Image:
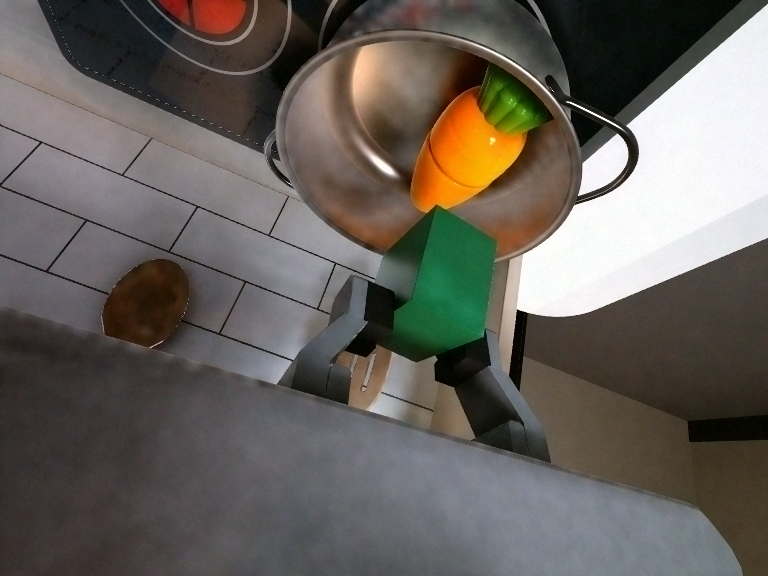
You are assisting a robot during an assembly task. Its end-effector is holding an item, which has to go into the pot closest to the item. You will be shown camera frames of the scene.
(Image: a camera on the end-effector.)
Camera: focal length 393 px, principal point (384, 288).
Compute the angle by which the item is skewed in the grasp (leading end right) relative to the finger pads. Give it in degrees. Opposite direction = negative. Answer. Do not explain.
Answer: 5.2

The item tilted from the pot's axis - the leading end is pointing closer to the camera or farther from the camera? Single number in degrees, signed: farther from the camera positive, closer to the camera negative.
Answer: 2.9

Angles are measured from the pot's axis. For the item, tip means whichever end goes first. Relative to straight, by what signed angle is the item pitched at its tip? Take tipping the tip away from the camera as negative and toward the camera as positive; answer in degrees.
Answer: -2.9°

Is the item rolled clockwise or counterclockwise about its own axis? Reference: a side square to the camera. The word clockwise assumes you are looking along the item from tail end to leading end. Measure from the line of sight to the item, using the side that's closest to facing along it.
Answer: clockwise

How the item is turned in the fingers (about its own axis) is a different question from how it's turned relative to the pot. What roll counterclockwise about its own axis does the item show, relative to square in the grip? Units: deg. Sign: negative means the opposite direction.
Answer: -0.8

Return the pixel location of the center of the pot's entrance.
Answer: (417, 186)

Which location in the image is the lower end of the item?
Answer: (435, 248)

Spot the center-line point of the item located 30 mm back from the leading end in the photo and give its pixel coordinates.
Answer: (418, 317)

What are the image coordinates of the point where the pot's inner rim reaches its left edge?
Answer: (283, 152)

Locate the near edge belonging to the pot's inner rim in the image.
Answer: (447, 46)

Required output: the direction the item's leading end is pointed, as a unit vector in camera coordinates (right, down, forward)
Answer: [0.26, -0.83, 0.50]

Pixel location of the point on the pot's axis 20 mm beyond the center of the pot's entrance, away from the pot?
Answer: (405, 224)

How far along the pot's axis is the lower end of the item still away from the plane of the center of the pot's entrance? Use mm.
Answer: 27.6 mm

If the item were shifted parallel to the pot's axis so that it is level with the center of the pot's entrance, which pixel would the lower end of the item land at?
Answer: (449, 193)

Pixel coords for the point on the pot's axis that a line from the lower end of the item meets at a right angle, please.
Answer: (400, 240)
